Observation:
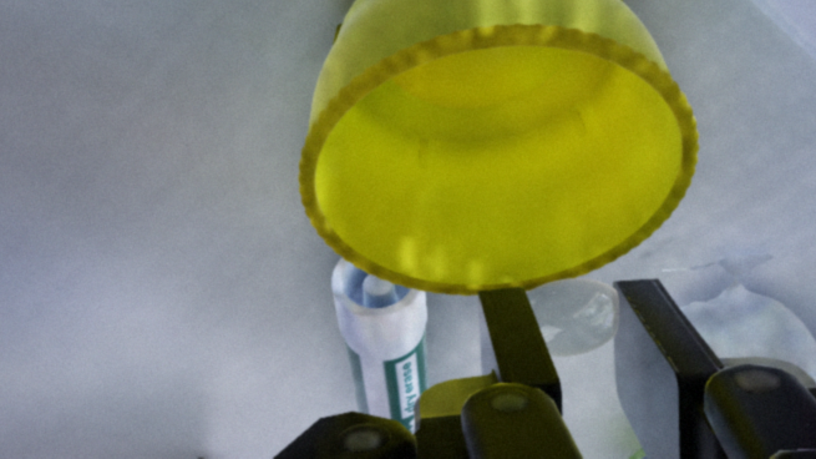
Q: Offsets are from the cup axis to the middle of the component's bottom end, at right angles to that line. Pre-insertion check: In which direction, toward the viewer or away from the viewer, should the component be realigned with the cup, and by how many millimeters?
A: Toward the viewer, 29.4 mm
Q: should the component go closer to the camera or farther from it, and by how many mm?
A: closer to the camera, 29.4 mm
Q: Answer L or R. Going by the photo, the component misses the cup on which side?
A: R
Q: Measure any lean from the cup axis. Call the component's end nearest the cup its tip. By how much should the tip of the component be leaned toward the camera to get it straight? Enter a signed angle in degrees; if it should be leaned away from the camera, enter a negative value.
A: -4°
